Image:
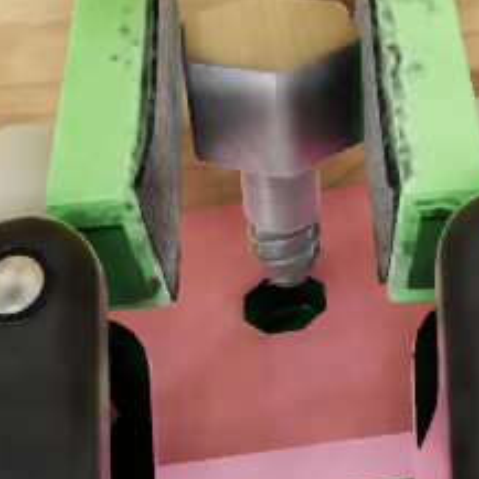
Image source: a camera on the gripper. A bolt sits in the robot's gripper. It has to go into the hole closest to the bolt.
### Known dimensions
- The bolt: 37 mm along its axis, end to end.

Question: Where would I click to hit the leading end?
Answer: (287, 275)

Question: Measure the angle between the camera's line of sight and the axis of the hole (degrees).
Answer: 49

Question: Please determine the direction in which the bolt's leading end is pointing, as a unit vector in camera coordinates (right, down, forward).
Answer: [0.06, 0.87, 0.48]

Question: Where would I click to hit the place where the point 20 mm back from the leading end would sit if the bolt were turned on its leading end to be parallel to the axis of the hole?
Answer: (260, 152)

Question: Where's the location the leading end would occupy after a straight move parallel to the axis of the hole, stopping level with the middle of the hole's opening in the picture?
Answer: (290, 288)

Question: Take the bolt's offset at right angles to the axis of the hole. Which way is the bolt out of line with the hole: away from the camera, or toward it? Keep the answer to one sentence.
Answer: It is out of line away from the camera.

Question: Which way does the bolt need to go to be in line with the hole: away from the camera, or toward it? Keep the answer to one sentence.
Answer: It needs to go toward the camera.

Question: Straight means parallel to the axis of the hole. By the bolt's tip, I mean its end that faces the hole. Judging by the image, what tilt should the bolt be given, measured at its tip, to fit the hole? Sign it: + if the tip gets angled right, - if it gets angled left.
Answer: 6°

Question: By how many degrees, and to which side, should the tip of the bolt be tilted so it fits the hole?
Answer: 6° to the right

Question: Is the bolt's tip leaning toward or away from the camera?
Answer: It's leaning away from the camera.

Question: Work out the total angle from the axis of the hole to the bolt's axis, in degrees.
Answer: 6
